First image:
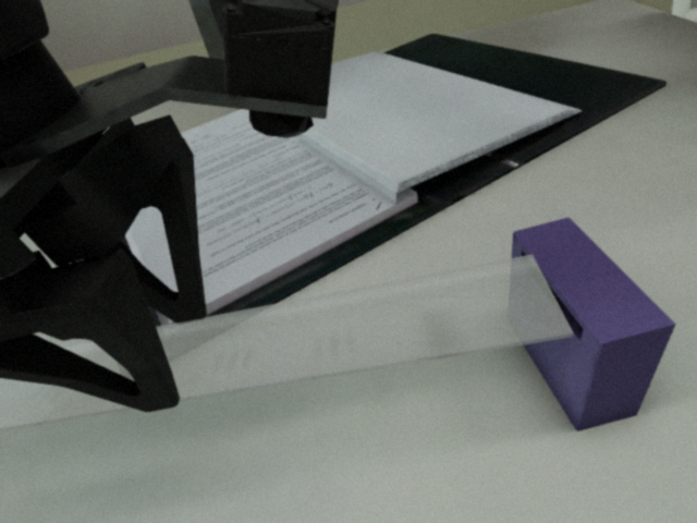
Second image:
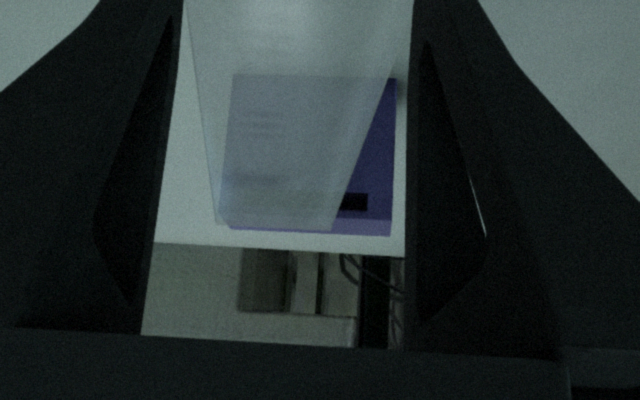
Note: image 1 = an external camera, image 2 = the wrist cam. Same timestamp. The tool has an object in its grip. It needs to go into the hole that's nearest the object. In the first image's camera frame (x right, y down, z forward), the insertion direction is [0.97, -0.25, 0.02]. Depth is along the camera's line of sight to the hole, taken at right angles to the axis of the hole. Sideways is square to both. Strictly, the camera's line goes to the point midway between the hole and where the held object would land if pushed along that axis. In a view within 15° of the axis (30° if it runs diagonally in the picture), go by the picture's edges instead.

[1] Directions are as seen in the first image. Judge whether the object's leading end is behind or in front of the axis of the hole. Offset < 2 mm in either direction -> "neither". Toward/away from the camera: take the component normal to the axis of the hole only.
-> in front
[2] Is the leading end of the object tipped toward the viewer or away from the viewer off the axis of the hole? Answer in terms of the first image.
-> toward
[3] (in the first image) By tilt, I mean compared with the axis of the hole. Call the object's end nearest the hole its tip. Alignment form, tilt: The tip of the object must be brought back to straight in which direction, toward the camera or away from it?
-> The tip must be brought back 9° away from the camera.
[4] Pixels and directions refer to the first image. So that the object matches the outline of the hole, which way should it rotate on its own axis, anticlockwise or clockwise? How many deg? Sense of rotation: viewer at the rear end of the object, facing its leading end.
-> clockwise, 2°
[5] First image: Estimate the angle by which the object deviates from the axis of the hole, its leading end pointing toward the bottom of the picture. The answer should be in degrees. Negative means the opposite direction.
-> 5
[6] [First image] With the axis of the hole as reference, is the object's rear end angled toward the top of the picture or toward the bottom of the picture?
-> up
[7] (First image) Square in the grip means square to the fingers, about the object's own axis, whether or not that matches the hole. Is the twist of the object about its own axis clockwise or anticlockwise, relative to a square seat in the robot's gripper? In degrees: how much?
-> anticlockwise, 1°
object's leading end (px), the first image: [550, 291]
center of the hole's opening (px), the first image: [548, 291]
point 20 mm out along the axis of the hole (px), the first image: [501, 304]
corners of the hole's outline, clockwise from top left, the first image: [521, 250], [583, 329], [580, 341], [520, 261]
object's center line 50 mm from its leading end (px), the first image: [418, 315]
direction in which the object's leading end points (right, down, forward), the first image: [0.97, -0.20, -0.15]
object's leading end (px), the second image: [273, 225]
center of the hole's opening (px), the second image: [305, 199]
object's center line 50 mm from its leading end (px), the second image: [279, 177]
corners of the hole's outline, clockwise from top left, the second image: [245, 188], [368, 193], [367, 210], [243, 205]
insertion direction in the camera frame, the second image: [0.07, 0.28, 0.96]
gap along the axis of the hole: 6.2 mm
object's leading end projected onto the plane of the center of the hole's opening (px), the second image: [275, 229]
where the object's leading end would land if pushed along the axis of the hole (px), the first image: [566, 287]
